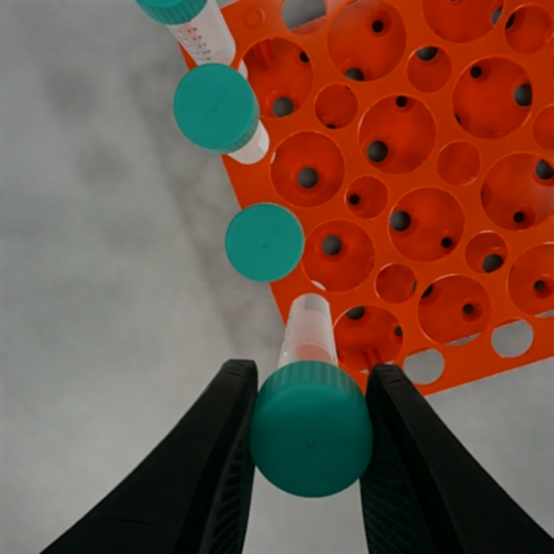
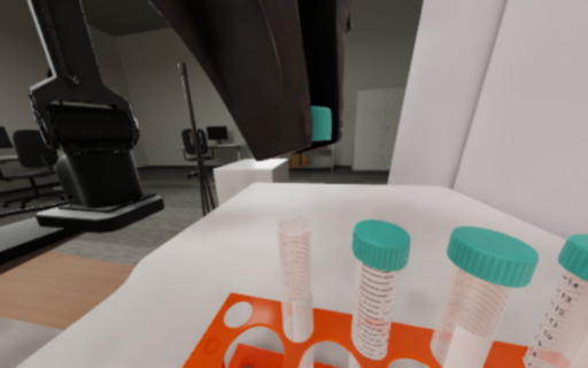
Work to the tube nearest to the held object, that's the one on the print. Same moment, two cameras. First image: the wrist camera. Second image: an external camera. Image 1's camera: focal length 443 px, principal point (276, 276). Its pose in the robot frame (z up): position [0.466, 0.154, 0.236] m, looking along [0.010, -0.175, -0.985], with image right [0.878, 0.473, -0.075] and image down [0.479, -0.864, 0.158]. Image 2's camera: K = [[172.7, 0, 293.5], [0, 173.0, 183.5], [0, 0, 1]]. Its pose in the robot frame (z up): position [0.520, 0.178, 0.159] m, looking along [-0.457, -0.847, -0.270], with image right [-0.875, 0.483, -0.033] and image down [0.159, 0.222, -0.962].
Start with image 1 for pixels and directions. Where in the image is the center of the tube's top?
(307, 368)
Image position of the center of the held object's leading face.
(310, 413)
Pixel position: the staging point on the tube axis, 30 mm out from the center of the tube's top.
(307, 420)
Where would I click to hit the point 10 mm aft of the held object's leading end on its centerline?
(310, 441)
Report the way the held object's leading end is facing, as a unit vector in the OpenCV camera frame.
[0.08, -0.16, 0.98]
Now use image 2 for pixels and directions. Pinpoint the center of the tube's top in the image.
(294, 225)
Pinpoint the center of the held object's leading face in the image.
(302, 140)
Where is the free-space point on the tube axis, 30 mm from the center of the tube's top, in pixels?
(291, 160)
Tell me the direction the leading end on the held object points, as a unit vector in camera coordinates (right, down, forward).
[0.03, 0.96, 0.27]
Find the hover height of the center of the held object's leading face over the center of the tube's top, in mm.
38.1 mm
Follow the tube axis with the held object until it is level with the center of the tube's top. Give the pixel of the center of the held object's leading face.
(304, 229)
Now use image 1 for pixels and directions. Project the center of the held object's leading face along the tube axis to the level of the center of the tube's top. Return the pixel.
(310, 349)
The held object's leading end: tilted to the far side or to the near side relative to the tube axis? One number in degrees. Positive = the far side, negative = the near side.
0
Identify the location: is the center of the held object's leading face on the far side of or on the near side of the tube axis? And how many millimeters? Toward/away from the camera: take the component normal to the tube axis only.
near side, 5.7 mm
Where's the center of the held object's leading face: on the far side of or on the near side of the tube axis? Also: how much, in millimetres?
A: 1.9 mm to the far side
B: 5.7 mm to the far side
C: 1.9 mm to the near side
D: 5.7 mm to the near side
D
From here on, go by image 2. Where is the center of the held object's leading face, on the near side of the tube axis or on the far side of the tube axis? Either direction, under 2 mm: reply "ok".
near side
